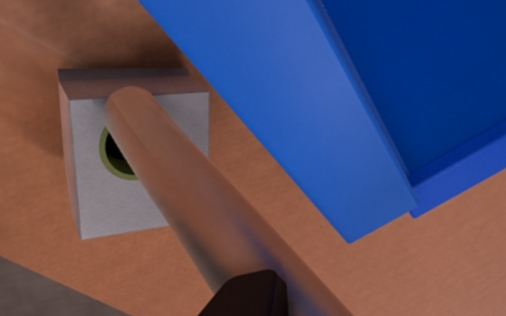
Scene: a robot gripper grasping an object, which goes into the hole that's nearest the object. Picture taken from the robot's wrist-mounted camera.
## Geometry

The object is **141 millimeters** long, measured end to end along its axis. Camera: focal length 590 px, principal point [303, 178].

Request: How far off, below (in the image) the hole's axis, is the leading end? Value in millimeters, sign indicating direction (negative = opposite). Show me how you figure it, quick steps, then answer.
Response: Leading end at [129, 110], hole at [138, 144]
Gap along the axis ≈ 6.6 mm
Pushed straight in, it lands at [124, 105]
Its miss has a component of 40.7 px toward the top of the picture
Scale that way ≈ 2.66 px/mm
Offset = 40.7 / 2.66 = 15.3 mm
Final answer: -15.3

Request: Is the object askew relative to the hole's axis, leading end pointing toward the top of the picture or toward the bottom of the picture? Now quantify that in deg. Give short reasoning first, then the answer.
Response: Leading end at [129, 110]
50 mm back along its center line: [175, 170]
If it were straight, that would be at [170, 163]
The difference has a component of 7.9 px toward the bottom of the picture
At about 3.33 px/mm, that's 7.9 / 3.33 = 2.4 mm
Its rear end leans asin(2.4 / 50) = 3° that way, so its leading end points toward the top of the picture
Final answer: Up, 3°

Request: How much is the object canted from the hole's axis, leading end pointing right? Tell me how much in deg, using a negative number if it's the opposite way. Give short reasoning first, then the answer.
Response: Leading end at [129, 110]
50 mm back along its center line: [175, 170]
If it were straight, that would be at [170, 163]
The difference has a component of 4.8 px right
At about 3.63 px/mm, that's 4.8 / 3.63 = 1.3 mm
Its rear end leans asin(1.3 / 50) = 1° that way, so its leading end points left
Final answer: -1
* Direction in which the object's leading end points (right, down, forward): [-0.48, -0.42, 0.77]
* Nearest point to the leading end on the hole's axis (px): [142, 150]
